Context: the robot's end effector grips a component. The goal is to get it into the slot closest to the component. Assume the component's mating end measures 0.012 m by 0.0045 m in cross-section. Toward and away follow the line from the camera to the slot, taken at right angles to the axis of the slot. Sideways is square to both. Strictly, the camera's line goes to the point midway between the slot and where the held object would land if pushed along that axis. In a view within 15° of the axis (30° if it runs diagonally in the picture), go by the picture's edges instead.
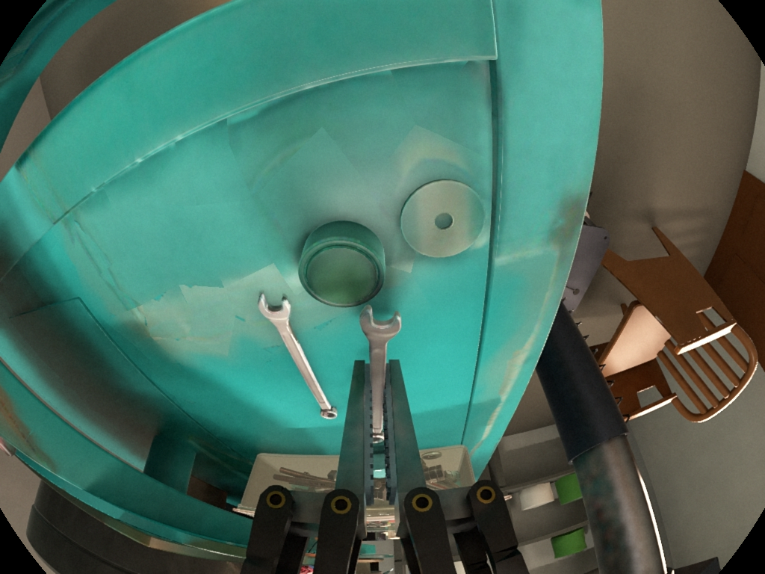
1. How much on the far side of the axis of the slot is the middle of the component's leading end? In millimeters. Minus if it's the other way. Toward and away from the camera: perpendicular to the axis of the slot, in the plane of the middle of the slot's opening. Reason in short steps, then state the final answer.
Leading end at [373, 439], slot at [376, 449]
Gap along the axis ≈ 11.4 mm
Pushed straight in, it lands at [376, 445]
Its miss has a component of 3.7 px away from the camera
Scale that way ≈ 1.42 px/mm
Offset = 3.7 / 1.42 = 2.6 mm
So: 2.6
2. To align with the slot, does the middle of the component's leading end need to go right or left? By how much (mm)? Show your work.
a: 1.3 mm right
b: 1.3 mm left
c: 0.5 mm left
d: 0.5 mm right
Leading end at [373, 439], slot at [376, 449]
Gap along the axis ≈ 11.4 mm
Pushed straight in, it lands at [376, 445]
Its miss has a component of 2.0 px right
Scale that way ≈ 1.56 px/mm
Offset = 2.0 / 1.56 = 1.3 mm
So: b
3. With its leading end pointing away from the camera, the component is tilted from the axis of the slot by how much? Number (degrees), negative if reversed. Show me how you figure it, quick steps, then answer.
If it were straight, the component would be seen about 23° from end-on
It's seen about 20° from end-on
Its tail end leans 23 - 20 = 3° towards the camera, so its leading end points away from the camera
So: 3
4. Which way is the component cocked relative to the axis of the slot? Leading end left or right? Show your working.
Leading end at [373, 439]
50 mm back along its center line: [373, 403]
If it were straight, that would be at [359, 402]
The difference has a component of 12.8 px right
At about 2.11 px/mm, that's 12.8 / 2.11 = 6.1 mm
Its tail end leans asin(6.1 / 50) = 7° that way, so its leading end points left
So: Left
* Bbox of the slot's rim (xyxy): [365, 444, 386, 454]
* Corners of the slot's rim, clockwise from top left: [365, 446], [386, 444], [386, 453], [365, 454]
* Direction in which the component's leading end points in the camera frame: [-0.02, 0.75, 0.66]
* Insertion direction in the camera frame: [0.12, 0.76, 0.64]
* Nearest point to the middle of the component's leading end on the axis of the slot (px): [373, 444]
